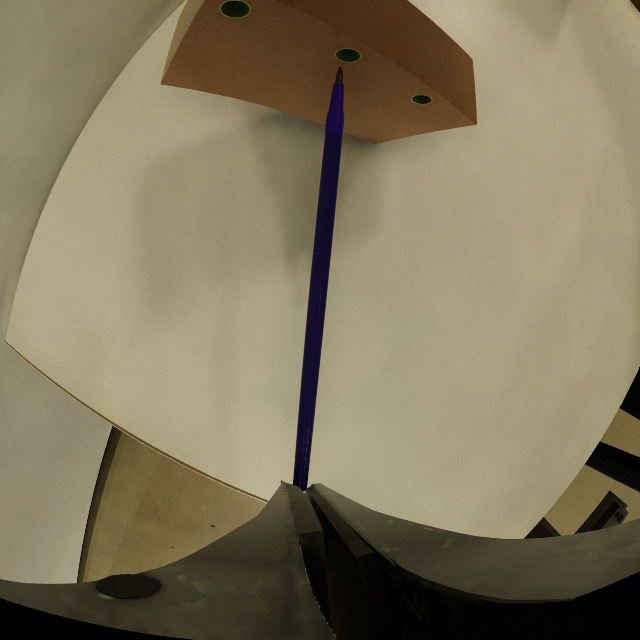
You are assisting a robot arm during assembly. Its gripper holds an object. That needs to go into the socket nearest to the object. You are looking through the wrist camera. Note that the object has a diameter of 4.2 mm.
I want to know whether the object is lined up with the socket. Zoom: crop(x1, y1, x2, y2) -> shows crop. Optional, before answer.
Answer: crop(240, 20, 400, 180)
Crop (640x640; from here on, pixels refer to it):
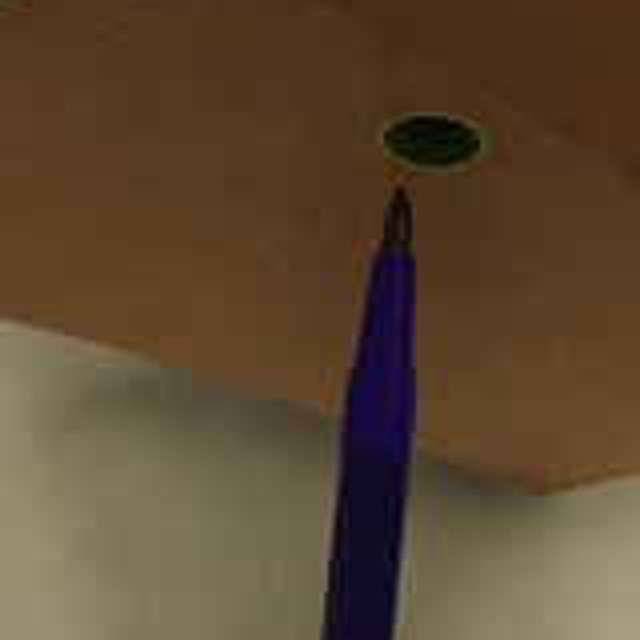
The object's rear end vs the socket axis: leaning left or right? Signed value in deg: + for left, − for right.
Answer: 1
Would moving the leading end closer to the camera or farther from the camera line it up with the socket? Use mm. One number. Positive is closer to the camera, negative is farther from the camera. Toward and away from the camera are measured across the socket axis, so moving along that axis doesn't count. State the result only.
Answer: 2
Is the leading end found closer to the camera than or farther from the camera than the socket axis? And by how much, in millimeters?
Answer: 2 mm farther
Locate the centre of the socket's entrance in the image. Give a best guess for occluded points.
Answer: [432, 141]
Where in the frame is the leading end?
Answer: [402, 190]
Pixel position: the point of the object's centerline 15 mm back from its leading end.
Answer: [380, 397]
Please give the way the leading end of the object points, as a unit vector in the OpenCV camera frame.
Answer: [0.10, -0.97, -0.20]
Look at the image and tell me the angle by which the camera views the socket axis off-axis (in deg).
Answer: 54
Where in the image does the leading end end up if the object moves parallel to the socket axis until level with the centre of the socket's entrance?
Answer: [404, 156]
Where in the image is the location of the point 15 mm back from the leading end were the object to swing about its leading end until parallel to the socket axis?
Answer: [386, 398]
